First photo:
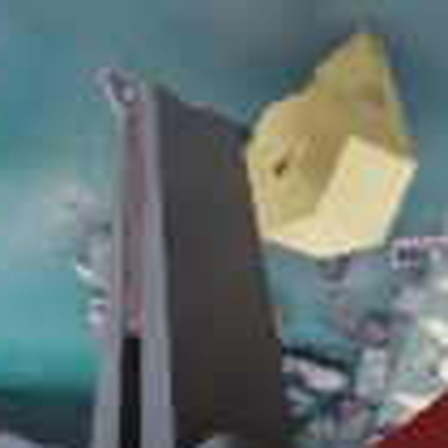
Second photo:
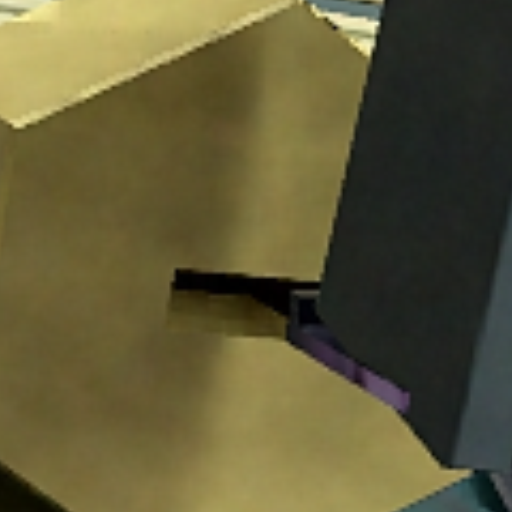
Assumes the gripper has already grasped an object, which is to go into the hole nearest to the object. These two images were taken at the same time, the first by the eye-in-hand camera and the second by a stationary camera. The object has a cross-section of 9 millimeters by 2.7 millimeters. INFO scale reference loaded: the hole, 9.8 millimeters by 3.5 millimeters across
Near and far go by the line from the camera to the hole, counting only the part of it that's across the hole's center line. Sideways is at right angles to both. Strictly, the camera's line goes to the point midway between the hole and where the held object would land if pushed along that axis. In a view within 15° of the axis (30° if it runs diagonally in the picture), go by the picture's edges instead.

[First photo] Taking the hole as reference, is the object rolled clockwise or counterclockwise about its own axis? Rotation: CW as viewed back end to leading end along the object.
counterclockwise
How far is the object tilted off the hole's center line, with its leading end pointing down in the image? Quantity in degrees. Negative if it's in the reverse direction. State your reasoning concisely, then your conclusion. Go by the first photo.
Leading end at (237, 148)
10 mm back along its center line: (198, 131)
If it were straight, that would be at (197, 131)
The difference has a component of 0.3 px up in the image
At about 5.18 px/mm, that's 0.3 / 5.18 = 0.1 mm
Its back end leans asin(0.1 / 10) = 1° that way, so its leading end points down in the image
Answer: 1
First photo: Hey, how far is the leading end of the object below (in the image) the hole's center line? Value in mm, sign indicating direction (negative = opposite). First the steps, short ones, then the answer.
Leading end at (237, 148), hole at (289, 158)
Gap along the axis ≈ 14.3 mm
Pushed straight in, it lands at (290, 169)
Its miss has a component of 10.0 px down in the image
Scale that way ≈ 4.83 px/mm
Offset = 10.0 / 4.83 = 2.1 mm
Answer: 2.1
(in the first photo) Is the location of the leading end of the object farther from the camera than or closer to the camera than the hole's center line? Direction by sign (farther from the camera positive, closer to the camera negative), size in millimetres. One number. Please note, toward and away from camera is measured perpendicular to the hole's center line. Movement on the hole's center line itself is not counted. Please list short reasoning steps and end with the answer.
The first photo: leading end at (237, 148), hole at (289, 158)
The second photo: leading end at (367, 316), hole at (251, 306)
Let g be the gap along the axis, d the offset away from the first photo's camera, and s the offset downward in the first photo
s ≈ 2.1 mm
In the first photo it looks 10.3 mm out along the axis: 0.79 g + 0.61 d = 10.3
In the second photo it looks -2.7 mm across the axis (down is positive): 0.56 d - 0.83 s = -2.7
Solving: g = 14.4 mm, d = -1.7 mm
Answer: -1.7
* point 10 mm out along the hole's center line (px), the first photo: (253, 143)
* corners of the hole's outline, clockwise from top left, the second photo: (173, 268), (337, 283), (327, 343), (163, 330)
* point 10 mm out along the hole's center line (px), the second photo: (315, 346)
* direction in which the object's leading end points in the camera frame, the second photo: [-0.43, -0.16, 0.89]
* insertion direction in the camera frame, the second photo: [-0.44, -0.17, 0.88]
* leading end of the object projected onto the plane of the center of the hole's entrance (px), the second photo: (272, 261)
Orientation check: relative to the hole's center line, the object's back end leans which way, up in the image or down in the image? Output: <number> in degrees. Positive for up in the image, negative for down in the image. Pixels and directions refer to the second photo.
0
